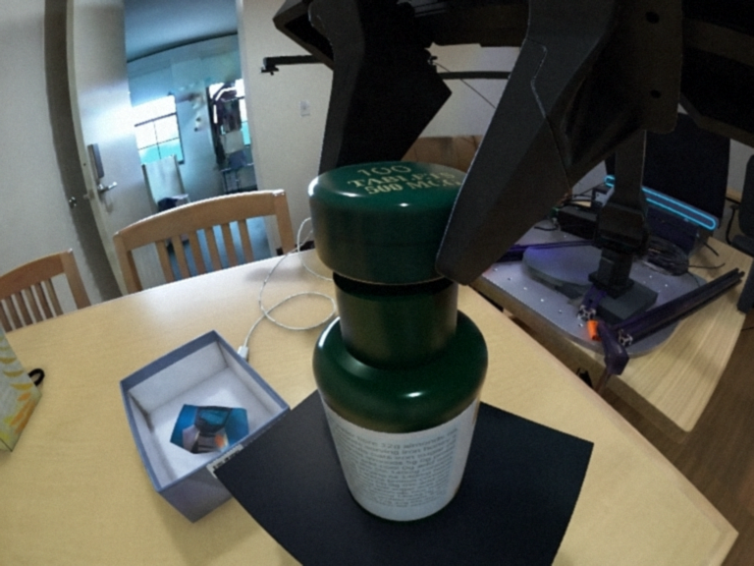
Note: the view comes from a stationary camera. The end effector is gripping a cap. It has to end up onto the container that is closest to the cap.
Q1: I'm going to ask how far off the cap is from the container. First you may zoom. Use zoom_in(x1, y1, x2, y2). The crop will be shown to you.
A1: zoom_in(310, 90, 560, 340)
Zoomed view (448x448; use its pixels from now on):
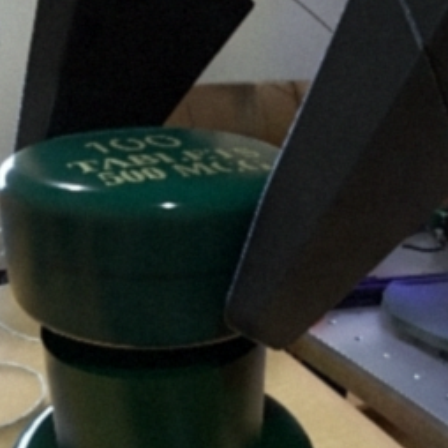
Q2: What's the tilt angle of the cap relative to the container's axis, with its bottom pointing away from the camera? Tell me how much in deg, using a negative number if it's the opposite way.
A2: +3
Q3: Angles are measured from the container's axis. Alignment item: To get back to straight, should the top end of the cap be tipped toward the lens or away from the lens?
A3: The top end should be tipped 3° away from the lens.
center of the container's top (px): [153, 318]
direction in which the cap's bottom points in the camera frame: [0.03, 0.85, 0.52]
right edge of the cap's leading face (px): [289, 276]
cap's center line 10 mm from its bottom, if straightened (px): [147, 208]
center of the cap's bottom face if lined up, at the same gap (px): [151, 290]
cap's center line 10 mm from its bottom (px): [151, 209]
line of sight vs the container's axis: 64°
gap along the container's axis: 4.2 mm
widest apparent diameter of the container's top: 228 px
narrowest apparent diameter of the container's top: 103 px
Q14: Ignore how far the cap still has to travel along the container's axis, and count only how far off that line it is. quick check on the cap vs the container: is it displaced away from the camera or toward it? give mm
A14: away from the camera, 4.8 mm
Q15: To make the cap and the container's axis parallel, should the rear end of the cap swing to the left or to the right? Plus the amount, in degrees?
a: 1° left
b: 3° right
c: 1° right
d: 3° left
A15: d
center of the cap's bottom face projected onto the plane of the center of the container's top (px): [152, 303]
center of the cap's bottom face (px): [151, 277]
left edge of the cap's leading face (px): [12, 279]
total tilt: 4°
